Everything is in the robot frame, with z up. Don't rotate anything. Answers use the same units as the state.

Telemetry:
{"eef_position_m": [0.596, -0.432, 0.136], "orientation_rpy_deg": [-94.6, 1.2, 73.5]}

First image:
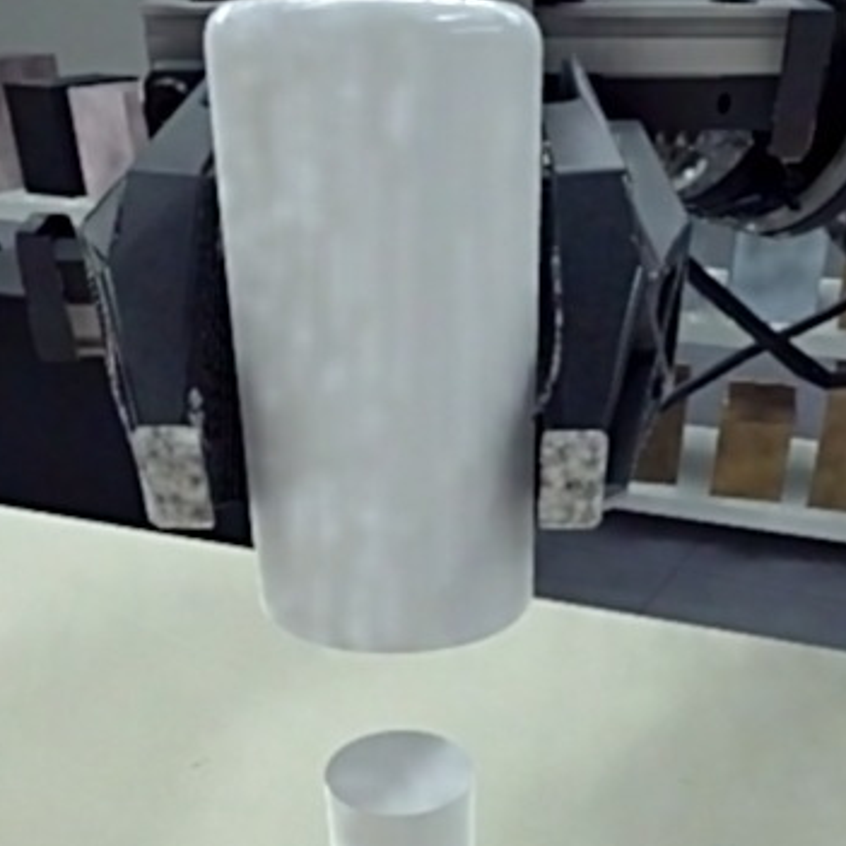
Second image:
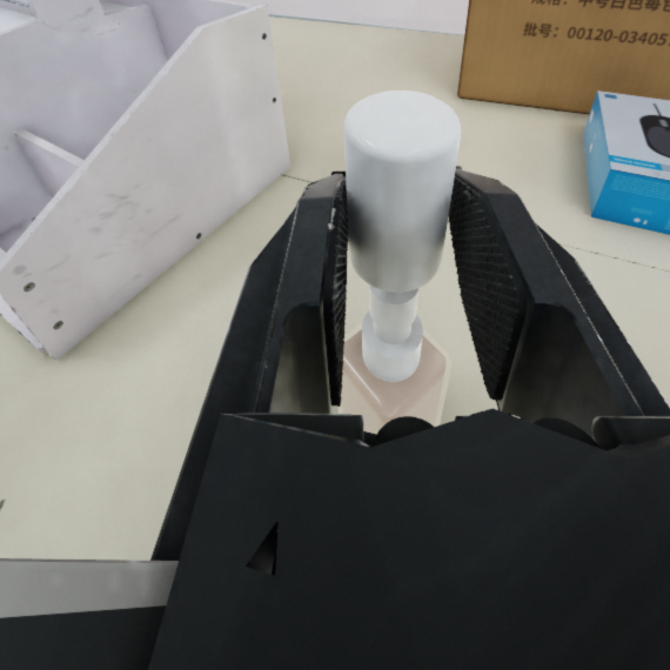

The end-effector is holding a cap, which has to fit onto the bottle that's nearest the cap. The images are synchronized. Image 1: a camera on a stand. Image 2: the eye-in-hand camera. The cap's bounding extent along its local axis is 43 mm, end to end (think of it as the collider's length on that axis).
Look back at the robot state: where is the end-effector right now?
[0.596, -0.432, 0.136]
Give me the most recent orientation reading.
[-94.6, 1.2, 73.5]
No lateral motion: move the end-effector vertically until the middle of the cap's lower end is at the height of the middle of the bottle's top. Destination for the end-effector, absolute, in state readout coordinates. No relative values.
[0.596, -0.432, 0.120]
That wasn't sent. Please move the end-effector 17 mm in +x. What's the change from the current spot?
[0.017, 0.000, 0.000]
